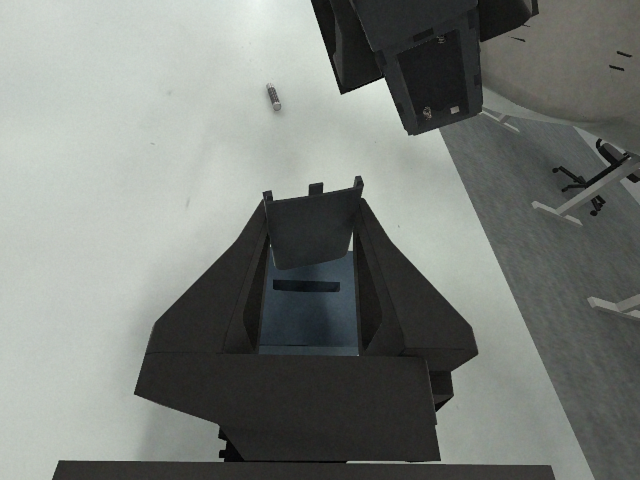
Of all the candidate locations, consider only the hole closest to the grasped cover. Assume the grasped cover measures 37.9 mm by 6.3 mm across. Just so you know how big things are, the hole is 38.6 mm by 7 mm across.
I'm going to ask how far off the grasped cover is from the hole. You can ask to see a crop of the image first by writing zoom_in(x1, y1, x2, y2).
zoom_in(210, 160, 400, 350)
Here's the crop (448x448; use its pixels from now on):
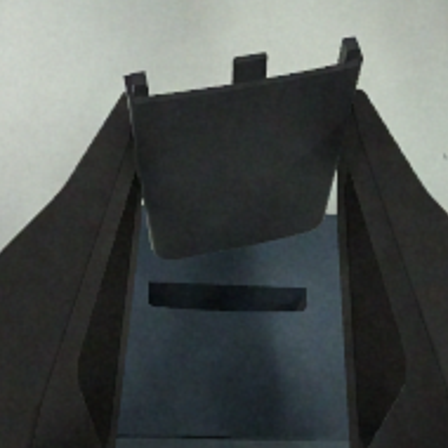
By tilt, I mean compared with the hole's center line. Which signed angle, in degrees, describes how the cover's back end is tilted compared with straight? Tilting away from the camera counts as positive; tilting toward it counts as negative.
-2°
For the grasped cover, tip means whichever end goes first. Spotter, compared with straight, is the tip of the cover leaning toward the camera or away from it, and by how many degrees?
Away from the camera, 2°
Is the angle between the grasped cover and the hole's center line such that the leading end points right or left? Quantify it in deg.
Right, 4°
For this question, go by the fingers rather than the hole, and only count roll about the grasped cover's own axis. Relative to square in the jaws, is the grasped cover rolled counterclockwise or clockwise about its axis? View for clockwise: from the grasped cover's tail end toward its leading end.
Counterclockwise
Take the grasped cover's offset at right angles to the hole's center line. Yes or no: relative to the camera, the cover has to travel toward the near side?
Yes
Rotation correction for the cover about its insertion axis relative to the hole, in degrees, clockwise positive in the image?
+13
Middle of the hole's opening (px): (228, 297)
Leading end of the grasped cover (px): (238, 237)
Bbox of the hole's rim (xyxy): [147, 282, 306, 312]
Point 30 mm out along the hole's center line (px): (241, 240)
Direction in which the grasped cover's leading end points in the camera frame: [-0.05, 0.51, 0.86]
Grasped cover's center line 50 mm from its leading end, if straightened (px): (269, 96)
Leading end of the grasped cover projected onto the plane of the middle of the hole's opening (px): (228, 282)
